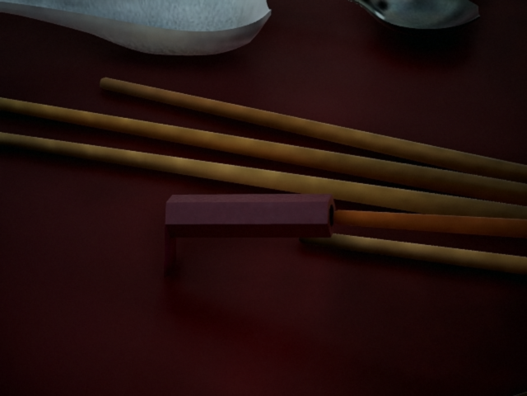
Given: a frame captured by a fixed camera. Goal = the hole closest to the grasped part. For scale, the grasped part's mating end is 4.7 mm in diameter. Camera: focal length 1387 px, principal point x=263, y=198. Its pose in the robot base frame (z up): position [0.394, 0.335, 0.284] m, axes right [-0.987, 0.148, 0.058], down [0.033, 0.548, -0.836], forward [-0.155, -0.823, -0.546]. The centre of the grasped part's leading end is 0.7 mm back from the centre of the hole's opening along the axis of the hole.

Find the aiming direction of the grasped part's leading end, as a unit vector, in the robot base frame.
[0.90, -0.40, -0.16]
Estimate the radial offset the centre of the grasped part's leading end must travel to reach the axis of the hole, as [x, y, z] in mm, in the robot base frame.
[0.1, 0.1, 0.6]
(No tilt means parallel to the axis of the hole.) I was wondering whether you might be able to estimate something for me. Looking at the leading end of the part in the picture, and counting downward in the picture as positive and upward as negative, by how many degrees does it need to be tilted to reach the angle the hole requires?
+4°
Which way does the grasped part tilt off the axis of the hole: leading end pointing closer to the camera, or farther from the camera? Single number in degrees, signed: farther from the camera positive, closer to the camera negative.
2
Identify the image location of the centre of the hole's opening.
x=331, y=215
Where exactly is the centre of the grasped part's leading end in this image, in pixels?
x=334, y=217
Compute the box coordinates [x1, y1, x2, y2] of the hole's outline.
[329, 204, 333, 226]
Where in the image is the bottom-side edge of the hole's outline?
x=331, y=226
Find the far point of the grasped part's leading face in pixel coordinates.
x=335, y=217
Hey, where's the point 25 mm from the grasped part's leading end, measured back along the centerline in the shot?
x=421, y=222
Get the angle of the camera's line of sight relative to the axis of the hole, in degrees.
78
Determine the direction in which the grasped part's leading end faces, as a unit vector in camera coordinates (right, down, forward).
[-0.96, -0.06, 0.27]
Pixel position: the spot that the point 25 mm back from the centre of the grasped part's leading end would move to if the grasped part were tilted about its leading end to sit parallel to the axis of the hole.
x=421, y=216
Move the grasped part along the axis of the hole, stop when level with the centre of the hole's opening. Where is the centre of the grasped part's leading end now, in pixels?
x=331, y=217
